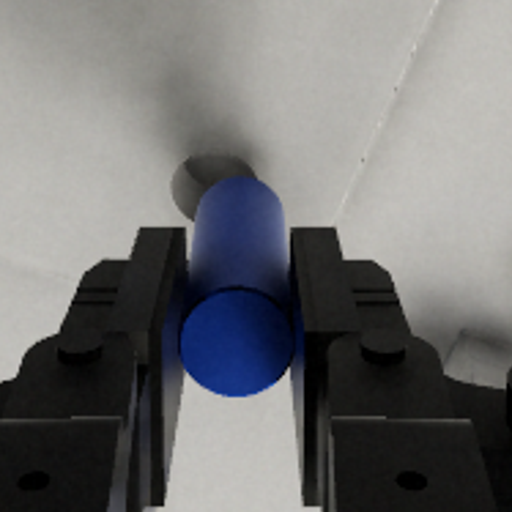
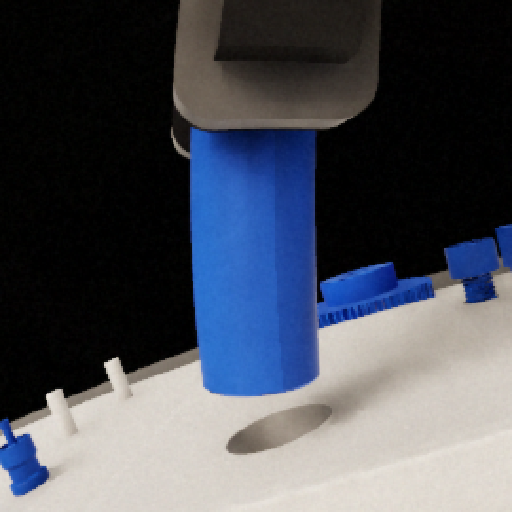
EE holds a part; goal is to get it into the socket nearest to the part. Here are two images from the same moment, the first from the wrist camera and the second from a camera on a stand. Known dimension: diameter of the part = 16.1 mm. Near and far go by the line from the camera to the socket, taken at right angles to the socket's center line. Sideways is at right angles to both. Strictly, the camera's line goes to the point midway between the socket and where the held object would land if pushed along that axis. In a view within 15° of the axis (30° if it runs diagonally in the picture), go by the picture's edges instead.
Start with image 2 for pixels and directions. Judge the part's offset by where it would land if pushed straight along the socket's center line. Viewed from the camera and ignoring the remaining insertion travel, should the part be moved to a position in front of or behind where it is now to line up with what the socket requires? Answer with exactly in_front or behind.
behind
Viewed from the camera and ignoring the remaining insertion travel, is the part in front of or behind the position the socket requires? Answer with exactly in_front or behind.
in_front
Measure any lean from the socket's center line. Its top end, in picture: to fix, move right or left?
left
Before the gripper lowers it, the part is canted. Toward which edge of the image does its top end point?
Right
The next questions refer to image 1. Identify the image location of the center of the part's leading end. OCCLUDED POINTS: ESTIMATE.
(240, 218)
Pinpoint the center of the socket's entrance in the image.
(215, 190)
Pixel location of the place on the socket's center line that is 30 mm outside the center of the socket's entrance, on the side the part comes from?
(194, 287)
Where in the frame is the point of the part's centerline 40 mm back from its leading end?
(237, 314)
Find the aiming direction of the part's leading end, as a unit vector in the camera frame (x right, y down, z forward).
[-0.01, -0.16, 0.99]
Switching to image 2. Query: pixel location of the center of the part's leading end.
(261, 380)
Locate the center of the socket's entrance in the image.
(278, 426)
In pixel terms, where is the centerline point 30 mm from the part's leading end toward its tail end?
(252, 152)
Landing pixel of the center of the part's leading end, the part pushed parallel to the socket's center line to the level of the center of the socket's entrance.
(282, 437)
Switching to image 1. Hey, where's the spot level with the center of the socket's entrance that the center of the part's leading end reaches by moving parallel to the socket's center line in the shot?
(244, 193)
